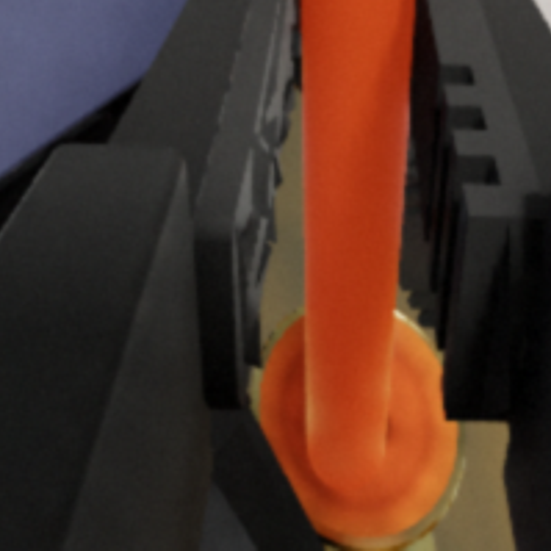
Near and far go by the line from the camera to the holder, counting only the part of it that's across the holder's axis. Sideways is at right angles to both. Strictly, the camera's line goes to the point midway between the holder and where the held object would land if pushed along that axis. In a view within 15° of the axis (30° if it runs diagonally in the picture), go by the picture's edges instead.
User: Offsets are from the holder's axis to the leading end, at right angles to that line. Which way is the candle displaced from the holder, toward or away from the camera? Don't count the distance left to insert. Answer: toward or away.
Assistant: toward

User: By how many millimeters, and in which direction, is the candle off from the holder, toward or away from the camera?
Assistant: 6.7 mm toward the camera

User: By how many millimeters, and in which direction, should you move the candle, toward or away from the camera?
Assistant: 6.7 mm away from the camera

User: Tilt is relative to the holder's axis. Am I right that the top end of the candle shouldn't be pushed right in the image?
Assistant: No
